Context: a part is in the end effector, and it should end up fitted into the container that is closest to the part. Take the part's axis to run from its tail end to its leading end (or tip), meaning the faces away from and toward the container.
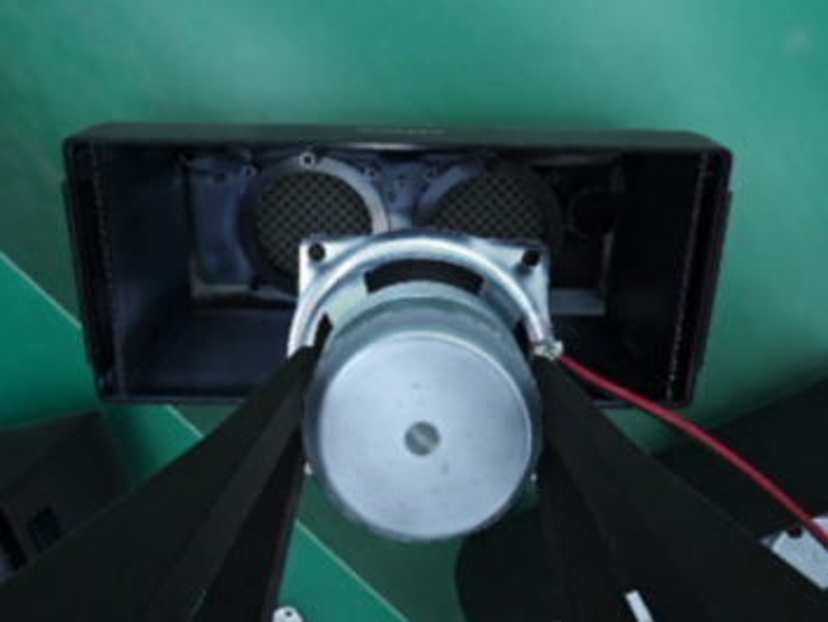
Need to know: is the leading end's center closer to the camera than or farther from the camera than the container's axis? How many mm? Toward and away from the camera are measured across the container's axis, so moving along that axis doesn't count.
farther, 1.2 mm

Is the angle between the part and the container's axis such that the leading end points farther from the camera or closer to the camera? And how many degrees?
farther, 9°

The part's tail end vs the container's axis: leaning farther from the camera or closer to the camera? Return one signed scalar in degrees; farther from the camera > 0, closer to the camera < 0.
-9

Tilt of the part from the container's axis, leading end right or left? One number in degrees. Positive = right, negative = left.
1
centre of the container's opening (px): [397, 282]
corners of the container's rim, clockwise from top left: [89, 138], [704, 148], [665, 408], [123, 402]
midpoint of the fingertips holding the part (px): [422, 372]
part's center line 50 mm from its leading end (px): [423, 496]
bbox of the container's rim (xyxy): [89, 138, 704, 408]
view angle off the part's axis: 24°
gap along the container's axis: 40.0 mm
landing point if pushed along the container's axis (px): [417, 286]
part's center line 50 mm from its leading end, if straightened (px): [430, 540]
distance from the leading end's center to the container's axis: 6.8 mm
